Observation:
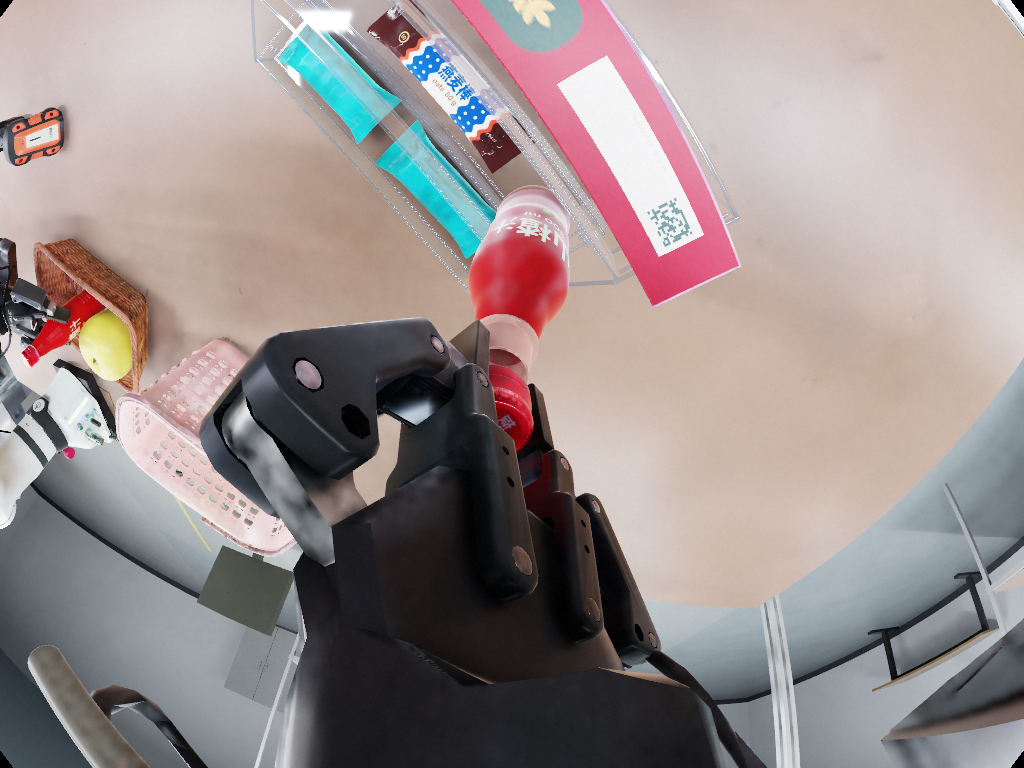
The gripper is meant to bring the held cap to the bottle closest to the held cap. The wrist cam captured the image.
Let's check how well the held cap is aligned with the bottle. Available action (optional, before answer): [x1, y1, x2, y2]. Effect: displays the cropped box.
[430, 330, 550, 450]
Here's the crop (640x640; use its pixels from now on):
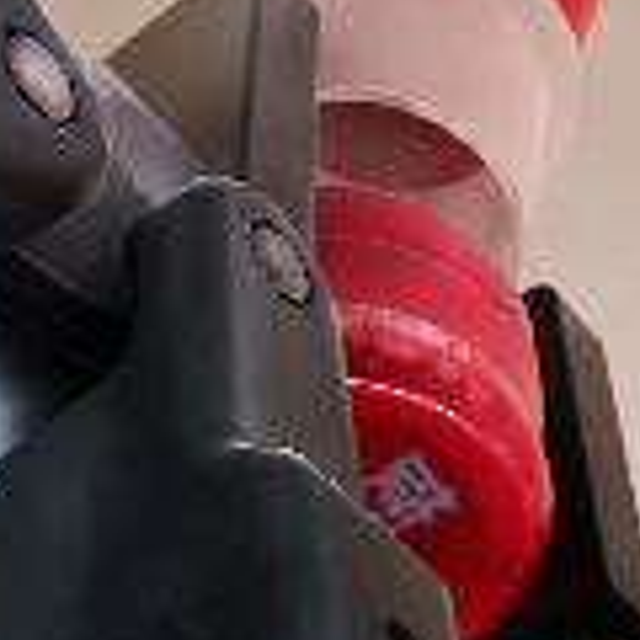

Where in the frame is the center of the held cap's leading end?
(323, 360)

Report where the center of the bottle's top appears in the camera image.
(358, 228)

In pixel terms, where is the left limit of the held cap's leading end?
(114, 326)

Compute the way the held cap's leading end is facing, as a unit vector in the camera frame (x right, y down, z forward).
[-0.03, -0.55, 0.84]

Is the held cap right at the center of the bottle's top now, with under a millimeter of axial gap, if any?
no

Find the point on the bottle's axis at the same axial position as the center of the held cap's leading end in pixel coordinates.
(333, 334)

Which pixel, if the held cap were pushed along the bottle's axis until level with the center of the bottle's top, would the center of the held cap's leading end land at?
(348, 254)

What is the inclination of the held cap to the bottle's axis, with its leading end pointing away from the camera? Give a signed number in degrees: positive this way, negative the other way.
9

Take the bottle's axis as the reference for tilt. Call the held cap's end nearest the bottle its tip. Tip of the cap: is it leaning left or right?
Left.

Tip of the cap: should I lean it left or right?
Right.
